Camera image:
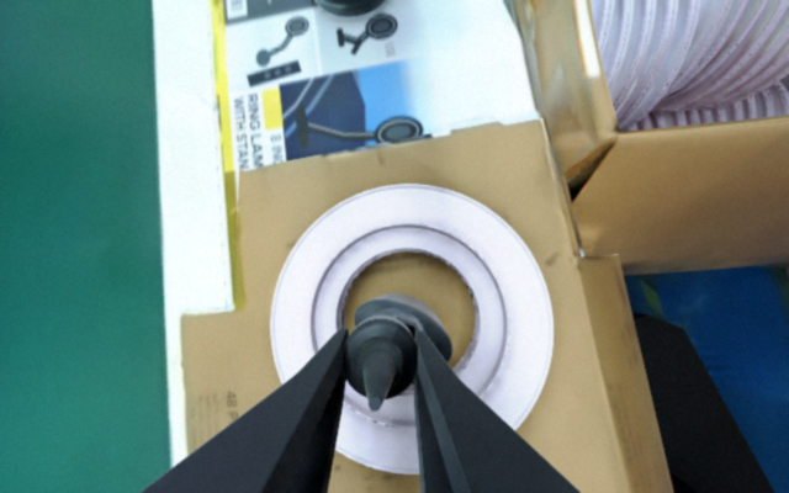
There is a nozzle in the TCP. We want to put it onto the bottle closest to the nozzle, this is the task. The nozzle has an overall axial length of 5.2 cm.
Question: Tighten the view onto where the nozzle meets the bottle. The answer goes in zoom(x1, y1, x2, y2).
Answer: zoom(300, 300, 480, 480)
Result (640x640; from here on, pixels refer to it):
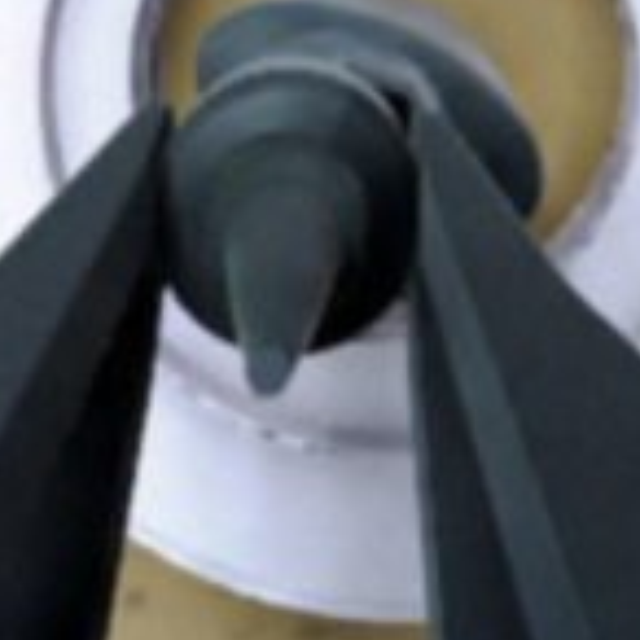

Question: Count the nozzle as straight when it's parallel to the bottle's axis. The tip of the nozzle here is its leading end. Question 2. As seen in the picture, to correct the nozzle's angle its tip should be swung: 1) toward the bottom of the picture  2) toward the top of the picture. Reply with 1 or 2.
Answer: 2

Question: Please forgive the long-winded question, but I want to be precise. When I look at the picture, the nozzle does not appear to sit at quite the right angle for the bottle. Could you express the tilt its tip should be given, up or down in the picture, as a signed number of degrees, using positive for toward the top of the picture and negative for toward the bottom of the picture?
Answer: +2°

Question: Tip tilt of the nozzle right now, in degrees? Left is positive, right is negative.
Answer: +6°

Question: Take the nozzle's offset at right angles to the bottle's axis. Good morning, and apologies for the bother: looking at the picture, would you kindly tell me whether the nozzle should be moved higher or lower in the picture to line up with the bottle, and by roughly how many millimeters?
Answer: Higher, by 1 mm

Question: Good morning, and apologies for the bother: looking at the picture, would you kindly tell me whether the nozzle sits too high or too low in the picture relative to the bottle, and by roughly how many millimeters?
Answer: Too low, by 1 mm

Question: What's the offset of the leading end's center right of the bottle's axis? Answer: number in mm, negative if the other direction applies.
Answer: -7

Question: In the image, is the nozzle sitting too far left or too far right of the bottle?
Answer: Left
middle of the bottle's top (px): (355, 159)
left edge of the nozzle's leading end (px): (170, 178)
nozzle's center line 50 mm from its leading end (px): (270, 359)
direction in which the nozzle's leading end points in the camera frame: [-0.02, 0.15, 0.99]
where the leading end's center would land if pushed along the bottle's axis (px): (295, 170)
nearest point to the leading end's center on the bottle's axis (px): (353, 166)
